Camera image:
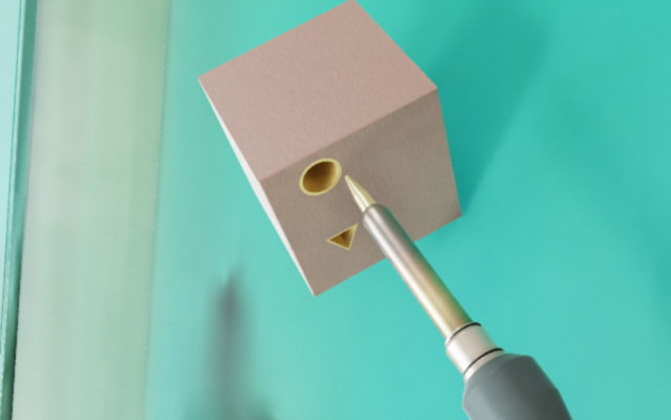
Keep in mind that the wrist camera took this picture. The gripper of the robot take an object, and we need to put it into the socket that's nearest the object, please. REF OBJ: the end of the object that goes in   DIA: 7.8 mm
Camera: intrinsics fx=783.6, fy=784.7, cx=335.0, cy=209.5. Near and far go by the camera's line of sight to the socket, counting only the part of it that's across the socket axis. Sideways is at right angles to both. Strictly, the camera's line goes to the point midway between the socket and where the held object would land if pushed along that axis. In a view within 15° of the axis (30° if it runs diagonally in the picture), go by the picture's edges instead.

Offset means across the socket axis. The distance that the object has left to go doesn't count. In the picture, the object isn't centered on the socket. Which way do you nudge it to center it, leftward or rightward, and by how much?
Leftward, 5.9 mm
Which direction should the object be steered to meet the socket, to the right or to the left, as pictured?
It should be steered to the left.
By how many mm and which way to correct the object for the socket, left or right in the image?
5.9 mm left
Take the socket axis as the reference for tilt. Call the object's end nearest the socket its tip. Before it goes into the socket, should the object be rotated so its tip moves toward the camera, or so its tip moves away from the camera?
It should be rotated so its tip moves away from the camera.
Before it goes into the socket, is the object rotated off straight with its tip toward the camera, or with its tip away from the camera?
It's rotated with its tip toward the camera.
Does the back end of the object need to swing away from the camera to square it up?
No
